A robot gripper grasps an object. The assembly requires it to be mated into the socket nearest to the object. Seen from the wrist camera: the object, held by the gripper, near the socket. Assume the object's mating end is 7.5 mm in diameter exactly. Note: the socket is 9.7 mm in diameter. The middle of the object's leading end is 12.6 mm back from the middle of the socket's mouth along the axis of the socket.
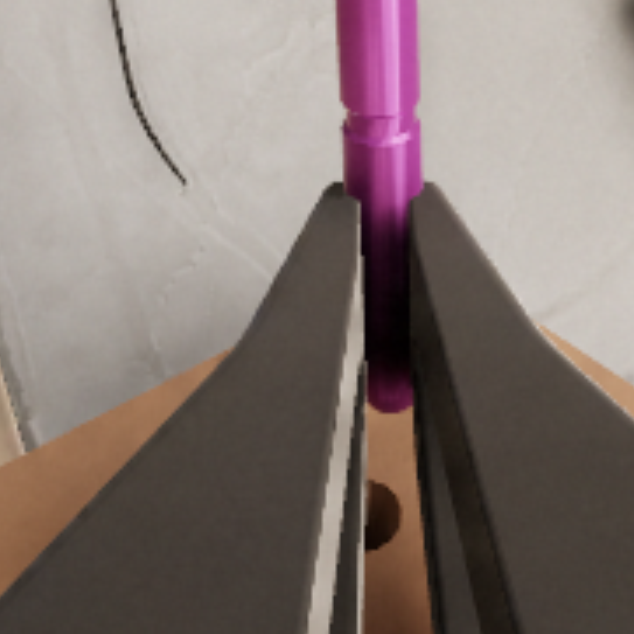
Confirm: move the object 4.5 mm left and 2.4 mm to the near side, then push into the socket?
Yes. It's already straight, so go ahead.
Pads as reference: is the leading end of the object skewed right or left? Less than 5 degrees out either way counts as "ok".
ok
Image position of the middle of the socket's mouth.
x=355, y=514
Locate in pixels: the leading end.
x=391, y=395
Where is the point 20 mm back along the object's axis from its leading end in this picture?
x=384, y=229
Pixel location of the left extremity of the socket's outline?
x=308, y=518
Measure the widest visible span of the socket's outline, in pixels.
95
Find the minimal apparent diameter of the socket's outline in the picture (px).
75
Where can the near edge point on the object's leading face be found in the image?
x=393, y=421
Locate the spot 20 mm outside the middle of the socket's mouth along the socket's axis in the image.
x=343, y=354
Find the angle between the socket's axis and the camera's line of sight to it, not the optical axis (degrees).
45
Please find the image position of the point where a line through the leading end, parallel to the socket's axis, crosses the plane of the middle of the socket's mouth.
x=397, y=493
